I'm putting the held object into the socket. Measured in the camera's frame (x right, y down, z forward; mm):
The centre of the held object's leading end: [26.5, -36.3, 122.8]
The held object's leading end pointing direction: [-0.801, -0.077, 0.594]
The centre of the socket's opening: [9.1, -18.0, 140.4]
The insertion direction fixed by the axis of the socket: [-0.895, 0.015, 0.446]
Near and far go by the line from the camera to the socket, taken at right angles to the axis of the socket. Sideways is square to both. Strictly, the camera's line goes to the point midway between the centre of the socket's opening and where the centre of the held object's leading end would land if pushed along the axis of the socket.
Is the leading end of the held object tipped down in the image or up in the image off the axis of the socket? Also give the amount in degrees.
Up, 3°
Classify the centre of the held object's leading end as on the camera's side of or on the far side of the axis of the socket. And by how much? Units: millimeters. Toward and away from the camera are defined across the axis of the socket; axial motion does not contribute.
Camera's side, 3.9 mm
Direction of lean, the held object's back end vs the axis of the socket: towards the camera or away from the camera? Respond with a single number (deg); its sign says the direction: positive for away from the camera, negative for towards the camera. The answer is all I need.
-11
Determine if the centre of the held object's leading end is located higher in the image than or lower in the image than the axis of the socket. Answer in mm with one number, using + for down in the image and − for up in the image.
-19.2
